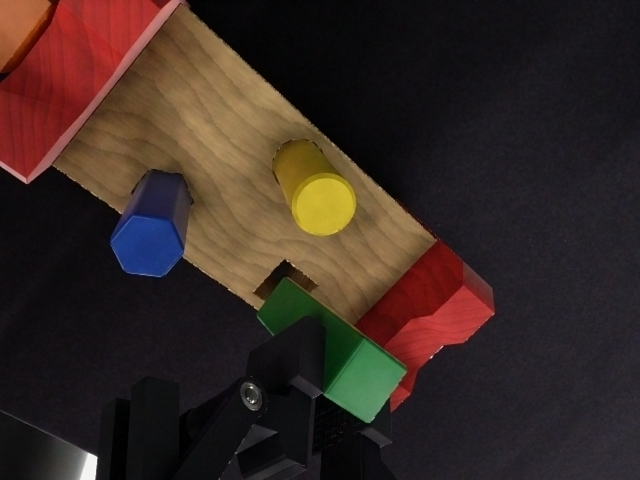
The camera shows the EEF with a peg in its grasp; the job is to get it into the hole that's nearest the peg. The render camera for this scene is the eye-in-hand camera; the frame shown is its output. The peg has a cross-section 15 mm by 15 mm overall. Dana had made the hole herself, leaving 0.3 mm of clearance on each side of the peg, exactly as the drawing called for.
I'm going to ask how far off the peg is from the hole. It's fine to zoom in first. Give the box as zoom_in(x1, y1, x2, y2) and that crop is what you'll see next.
zoom_in(170, 150, 450, 430)
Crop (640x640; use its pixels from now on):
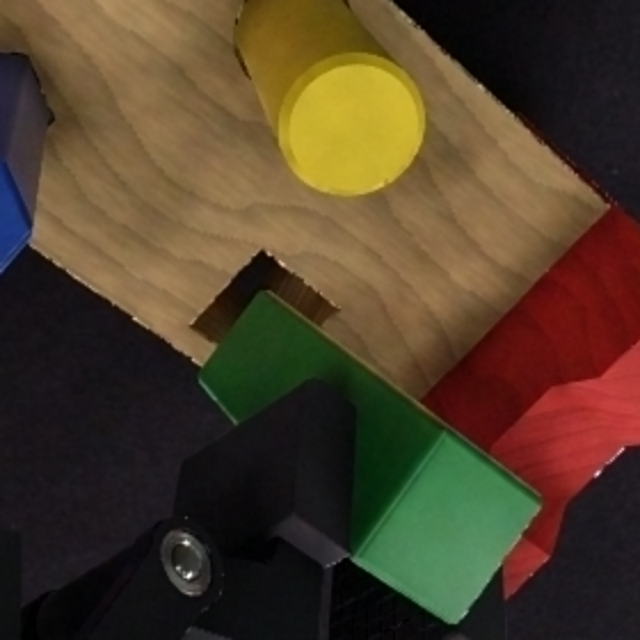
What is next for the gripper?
Tilt the peg's tail end 14° to the left and 8° away from the viewer, pivoting on its leading end. Move the peg 1.1 mm to the right and 2.1 mm away from the viewer. Then slide it straight in.
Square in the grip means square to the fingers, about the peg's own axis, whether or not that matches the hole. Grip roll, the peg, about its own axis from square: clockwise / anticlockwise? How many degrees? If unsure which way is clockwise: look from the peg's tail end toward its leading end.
Anticlockwise, 2°
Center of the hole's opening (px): (265, 317)
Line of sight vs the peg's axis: 26°
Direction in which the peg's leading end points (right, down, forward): [-0.38, -0.18, 0.91]
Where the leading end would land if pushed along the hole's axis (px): (254, 306)
